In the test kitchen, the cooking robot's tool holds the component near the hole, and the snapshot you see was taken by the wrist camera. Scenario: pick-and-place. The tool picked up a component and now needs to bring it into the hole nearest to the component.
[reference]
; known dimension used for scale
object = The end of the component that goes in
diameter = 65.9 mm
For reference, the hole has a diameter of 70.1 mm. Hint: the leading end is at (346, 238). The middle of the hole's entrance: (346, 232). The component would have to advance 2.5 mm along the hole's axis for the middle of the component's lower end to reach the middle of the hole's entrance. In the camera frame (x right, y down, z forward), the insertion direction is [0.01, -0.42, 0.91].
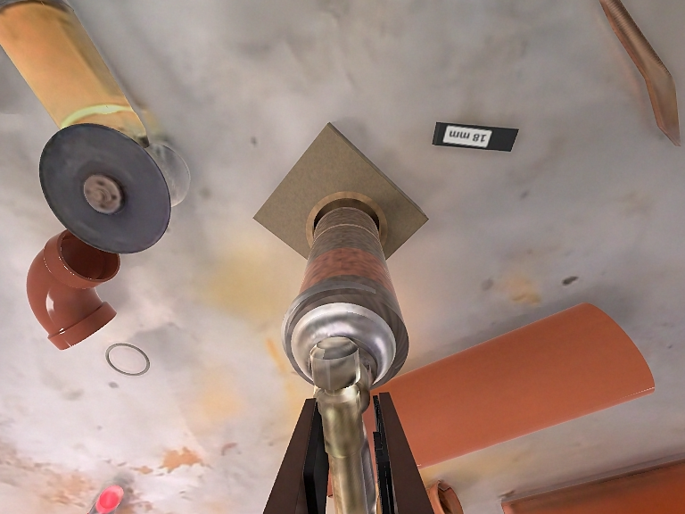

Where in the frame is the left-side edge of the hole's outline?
(312, 232)
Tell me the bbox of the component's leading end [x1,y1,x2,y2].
[314, 206, 378, 267]
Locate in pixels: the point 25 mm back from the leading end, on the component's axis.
(346, 247)
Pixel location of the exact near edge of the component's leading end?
(346, 206)
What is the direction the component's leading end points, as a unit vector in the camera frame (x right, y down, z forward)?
[0.01, -0.39, 0.92]
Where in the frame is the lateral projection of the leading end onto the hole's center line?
(346, 232)
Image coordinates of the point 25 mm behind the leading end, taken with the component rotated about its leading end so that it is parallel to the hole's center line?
(346, 248)
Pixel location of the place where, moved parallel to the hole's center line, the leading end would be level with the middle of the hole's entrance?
(346, 237)
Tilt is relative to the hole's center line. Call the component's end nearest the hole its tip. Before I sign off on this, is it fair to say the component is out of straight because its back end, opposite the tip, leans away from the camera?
No
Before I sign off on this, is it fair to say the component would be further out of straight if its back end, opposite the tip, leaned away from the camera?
No
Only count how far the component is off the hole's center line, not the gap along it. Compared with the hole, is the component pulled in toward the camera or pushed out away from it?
Pushed out
